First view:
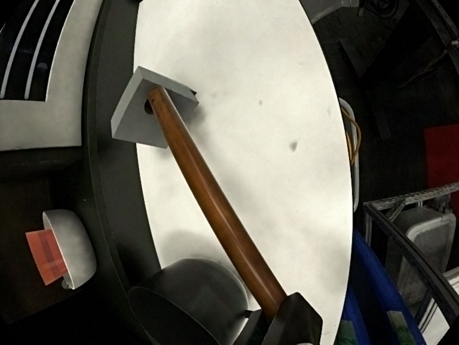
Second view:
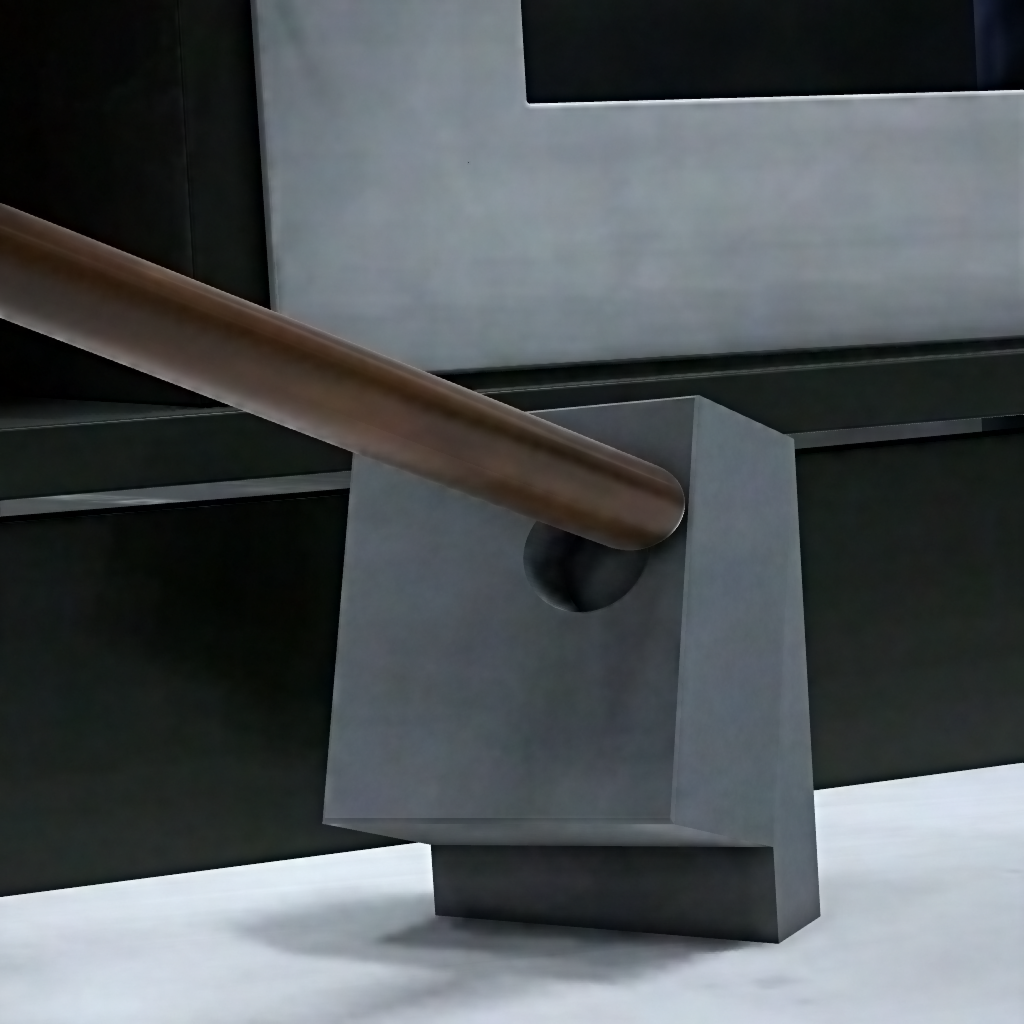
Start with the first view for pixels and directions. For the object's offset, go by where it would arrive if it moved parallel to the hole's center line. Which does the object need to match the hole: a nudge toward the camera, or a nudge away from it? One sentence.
It needs a nudge away from the camera.
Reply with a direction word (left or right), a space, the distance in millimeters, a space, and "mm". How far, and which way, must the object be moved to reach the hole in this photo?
left 4 mm
